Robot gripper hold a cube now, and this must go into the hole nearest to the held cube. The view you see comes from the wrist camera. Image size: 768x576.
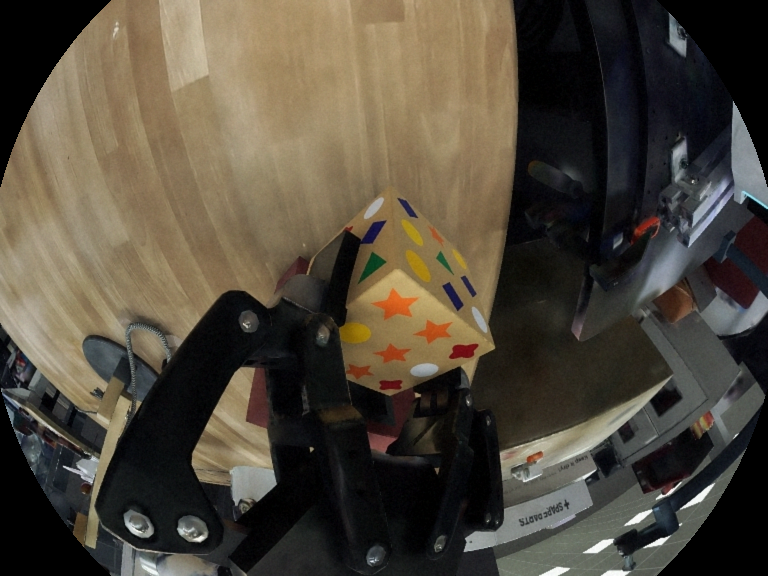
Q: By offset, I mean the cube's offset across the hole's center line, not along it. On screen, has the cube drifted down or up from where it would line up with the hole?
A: Up
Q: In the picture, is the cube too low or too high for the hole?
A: It's too high in the picture.
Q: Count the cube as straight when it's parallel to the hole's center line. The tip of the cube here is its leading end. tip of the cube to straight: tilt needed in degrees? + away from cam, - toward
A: -6°
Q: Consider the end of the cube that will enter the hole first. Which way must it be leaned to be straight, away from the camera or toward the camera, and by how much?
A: Toward the camera, 6°
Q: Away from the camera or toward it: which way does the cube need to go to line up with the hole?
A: away
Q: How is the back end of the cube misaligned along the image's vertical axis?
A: Tilted down
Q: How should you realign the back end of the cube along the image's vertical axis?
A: Tilt it up
